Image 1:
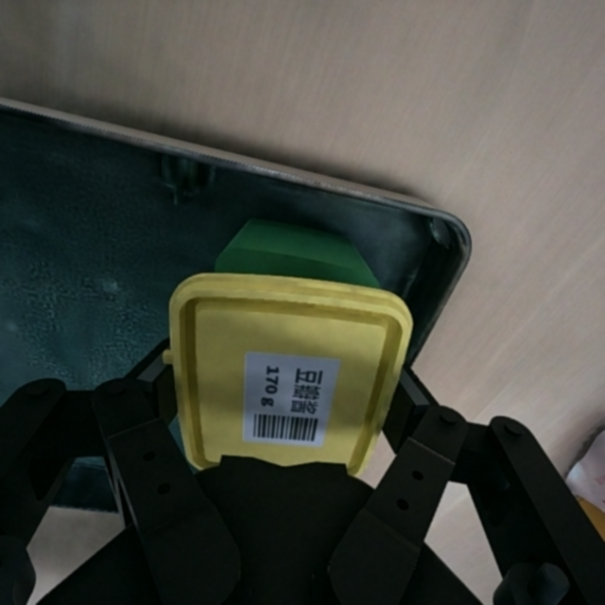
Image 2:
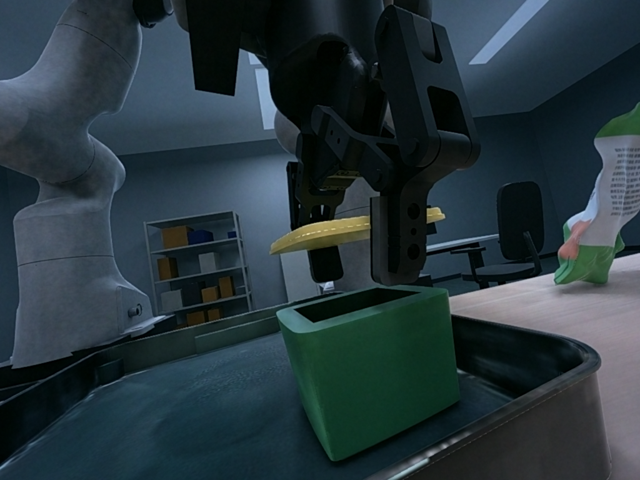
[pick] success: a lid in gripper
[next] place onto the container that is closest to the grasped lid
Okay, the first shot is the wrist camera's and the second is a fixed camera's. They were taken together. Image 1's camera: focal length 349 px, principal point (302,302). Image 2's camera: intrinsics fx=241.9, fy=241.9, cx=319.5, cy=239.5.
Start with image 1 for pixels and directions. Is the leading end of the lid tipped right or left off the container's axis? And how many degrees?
0°
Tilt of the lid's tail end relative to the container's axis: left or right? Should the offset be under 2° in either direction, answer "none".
none
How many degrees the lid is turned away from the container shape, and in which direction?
8° counterclockwise
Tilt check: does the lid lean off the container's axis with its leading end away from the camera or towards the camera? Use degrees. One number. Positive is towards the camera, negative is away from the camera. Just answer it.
0
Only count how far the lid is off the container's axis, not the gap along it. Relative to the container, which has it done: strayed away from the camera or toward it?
toward
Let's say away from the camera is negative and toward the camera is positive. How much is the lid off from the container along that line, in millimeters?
+6.8 mm
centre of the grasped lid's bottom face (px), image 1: (280,389)
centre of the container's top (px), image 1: (284,342)
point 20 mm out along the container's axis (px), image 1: (282,374)
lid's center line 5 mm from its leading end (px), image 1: (279,399)
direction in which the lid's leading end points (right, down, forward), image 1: [0.01, -0.52, 0.85]
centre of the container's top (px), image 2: (353,301)
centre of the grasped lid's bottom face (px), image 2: (350,240)
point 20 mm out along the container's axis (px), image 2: (346,266)
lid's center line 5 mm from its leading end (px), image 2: (349,231)
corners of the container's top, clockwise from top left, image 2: (272,310), (384,283), (461,289), (291,338)
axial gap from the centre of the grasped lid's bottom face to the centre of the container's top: 34.7 mm
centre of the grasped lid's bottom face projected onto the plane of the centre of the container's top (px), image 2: (362,298)
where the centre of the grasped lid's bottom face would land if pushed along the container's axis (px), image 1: (284,330)
